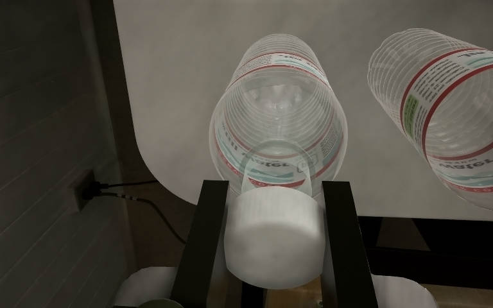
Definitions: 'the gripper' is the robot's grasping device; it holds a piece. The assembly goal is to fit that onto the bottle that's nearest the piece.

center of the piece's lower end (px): (274, 224)

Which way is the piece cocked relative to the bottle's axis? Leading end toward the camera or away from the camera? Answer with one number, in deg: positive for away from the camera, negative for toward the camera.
-11

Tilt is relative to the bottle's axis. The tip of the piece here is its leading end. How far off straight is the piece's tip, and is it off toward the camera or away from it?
11°, toward the camera
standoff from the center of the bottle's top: 37 mm
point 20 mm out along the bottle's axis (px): (275, 207)

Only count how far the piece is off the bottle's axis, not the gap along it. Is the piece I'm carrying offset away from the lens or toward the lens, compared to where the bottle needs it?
It's offset toward the lens.

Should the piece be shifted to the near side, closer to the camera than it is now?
No
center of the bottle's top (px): (276, 176)
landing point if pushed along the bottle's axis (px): (276, 164)
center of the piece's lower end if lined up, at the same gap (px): (274, 240)
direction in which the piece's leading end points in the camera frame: [0.08, -0.58, 0.81]
